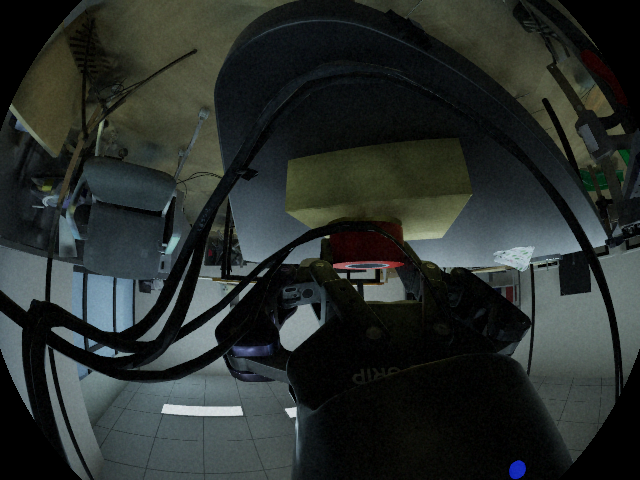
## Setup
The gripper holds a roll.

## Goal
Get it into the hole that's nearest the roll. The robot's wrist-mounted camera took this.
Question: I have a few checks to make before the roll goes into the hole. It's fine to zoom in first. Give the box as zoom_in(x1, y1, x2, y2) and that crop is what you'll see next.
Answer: zoom_in(290, 140, 460, 310)
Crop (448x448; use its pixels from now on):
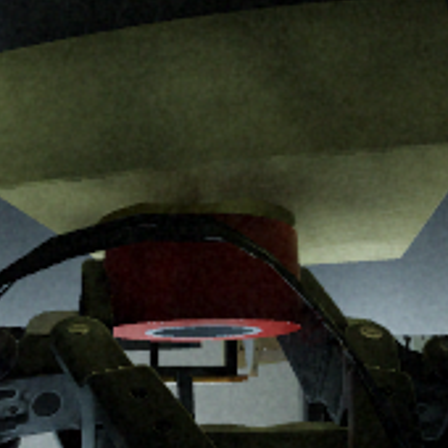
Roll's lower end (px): (200, 240)
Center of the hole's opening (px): (195, 227)
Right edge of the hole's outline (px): (295, 224)
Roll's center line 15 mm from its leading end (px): (202, 296)
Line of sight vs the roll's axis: 76°
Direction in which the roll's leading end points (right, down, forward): [0.01, -0.98, 0.21]
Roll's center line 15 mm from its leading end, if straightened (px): (202, 296)
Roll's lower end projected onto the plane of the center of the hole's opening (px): (200, 230)

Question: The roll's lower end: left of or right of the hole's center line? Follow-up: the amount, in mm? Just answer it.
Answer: 1.2 mm right

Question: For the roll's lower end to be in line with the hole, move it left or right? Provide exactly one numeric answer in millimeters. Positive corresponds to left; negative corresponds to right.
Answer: 1.2

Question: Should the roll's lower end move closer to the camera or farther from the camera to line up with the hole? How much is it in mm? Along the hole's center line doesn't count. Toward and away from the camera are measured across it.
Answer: Hard to tell from this view: probably between 9.0 mm closer and 3.0 mm farther. I'd look again from closer, or from another side.

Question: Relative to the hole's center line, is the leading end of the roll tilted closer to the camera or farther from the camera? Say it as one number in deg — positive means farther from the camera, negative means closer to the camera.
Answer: 1
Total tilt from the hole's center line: 1°
